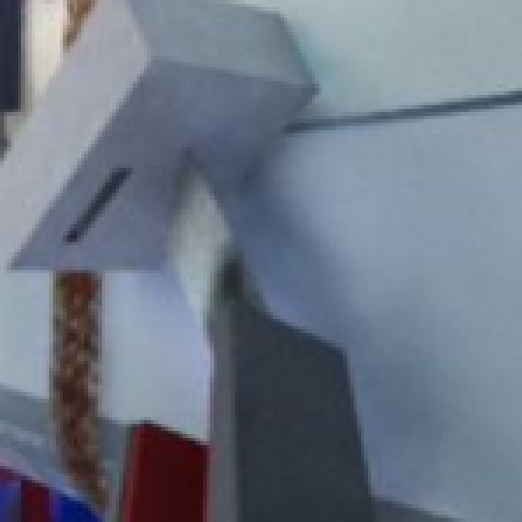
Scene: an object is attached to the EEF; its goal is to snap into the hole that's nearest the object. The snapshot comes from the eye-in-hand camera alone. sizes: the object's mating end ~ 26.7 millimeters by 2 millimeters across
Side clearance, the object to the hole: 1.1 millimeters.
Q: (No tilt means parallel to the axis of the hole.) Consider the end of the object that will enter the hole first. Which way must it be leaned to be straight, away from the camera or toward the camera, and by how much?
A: Toward the camera, 14°
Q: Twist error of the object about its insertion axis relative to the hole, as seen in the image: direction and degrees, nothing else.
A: counterclockwise 14°
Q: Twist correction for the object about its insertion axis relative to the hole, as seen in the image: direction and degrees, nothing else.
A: clockwise 14°
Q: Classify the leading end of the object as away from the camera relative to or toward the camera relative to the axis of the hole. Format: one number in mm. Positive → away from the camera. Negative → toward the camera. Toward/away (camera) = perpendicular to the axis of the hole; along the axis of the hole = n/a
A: -1
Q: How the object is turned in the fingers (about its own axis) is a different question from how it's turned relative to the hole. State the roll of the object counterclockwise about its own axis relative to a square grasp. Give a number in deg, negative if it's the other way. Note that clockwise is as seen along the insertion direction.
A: 16
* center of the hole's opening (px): x=96, y=207
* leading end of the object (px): x=174, y=193
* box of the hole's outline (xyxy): [65, 168, 129, 242]
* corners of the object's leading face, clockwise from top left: x=183, y=149, x=189, y=149, x=165, y=232, x=160, y=233
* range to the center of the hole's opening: 20.9 cm
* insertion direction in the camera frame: [-0.35, -0.83, 0.44]
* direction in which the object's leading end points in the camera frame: [-0.30, -0.71, 0.64]
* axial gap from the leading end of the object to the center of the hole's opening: 4 mm
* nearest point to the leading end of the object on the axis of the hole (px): x=101, y=221
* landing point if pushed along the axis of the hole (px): x=168, y=178
